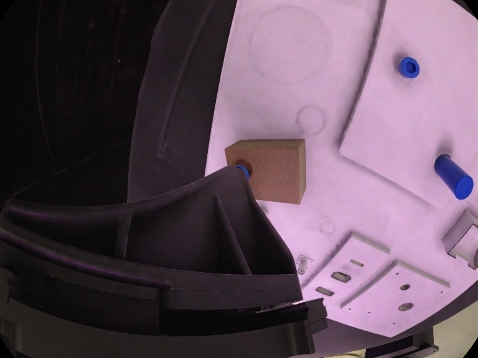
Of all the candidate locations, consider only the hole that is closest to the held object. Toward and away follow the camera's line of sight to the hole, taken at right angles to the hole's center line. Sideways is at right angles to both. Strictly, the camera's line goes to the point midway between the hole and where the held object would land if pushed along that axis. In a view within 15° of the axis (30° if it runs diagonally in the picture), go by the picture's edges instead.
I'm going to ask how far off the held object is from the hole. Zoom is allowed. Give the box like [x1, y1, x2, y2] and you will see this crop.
[200, 130, 300, 230]
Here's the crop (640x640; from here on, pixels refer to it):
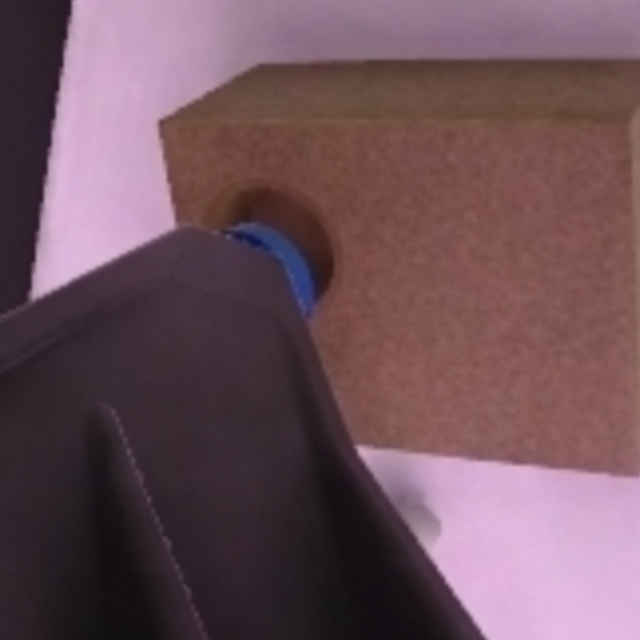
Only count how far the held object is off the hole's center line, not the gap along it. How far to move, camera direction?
7 mm away from the camera.
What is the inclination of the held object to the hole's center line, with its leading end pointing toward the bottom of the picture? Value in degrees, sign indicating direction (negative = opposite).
13
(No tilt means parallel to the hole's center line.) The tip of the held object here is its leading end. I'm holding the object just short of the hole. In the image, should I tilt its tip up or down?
Up
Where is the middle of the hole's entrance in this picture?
(271, 252)
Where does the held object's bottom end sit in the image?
(261, 288)
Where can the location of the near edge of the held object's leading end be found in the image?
(302, 253)
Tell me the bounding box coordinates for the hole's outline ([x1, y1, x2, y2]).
[210, 187, 333, 314]
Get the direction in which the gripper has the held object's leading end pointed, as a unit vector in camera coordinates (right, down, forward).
[0.60, -0.24, 0.76]
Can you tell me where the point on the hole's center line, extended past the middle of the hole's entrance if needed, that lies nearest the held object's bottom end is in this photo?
(209, 305)
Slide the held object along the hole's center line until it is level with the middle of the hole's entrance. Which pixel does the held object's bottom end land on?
(319, 236)
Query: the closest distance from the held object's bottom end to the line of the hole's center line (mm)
7 mm
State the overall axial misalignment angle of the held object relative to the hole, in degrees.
13°
